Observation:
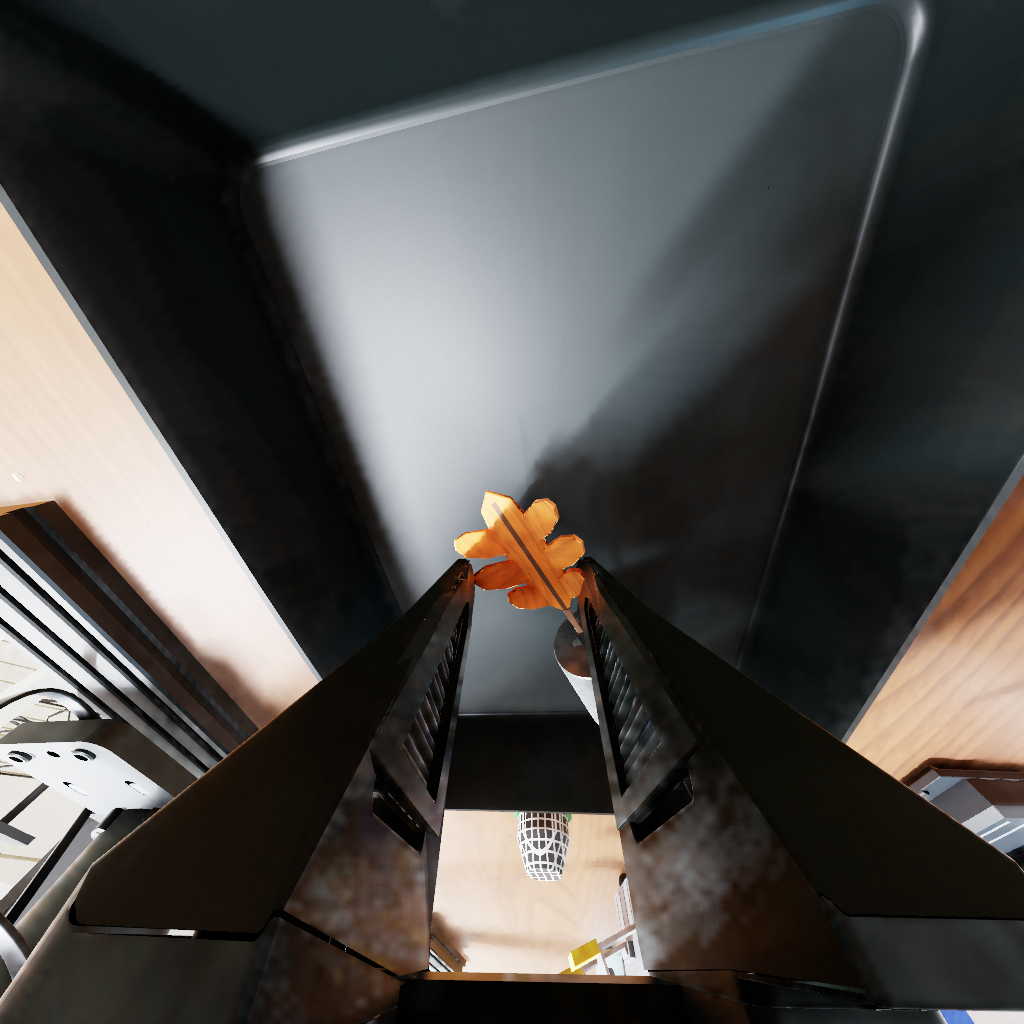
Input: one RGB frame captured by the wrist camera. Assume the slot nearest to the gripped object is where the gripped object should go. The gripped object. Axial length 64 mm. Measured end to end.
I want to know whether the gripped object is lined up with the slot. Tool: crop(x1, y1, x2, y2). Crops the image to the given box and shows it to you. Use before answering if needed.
crop(530, 530, 670, 670)
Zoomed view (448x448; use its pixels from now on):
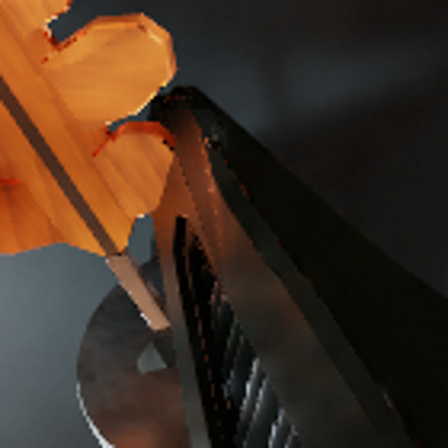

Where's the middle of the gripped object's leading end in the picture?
(162, 322)

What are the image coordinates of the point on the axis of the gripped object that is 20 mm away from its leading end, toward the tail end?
(85, 208)

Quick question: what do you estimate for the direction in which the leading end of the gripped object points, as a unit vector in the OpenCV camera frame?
[0.50, 0.76, 0.40]

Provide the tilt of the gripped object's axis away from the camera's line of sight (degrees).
41 degrees

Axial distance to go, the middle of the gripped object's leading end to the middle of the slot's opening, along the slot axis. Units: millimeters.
1 mm

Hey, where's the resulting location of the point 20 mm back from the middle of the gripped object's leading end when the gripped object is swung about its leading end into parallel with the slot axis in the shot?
(94, 198)

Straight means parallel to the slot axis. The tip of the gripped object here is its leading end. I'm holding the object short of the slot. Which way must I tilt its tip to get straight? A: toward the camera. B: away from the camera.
A

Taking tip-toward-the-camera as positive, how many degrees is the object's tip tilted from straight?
-2 degrees

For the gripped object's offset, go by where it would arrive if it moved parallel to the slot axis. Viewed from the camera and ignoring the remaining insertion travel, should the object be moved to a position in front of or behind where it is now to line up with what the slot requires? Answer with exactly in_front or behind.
in_front

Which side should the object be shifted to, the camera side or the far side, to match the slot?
The camera side, 4 mm.

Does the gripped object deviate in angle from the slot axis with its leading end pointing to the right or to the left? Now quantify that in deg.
Right, 4 degrees
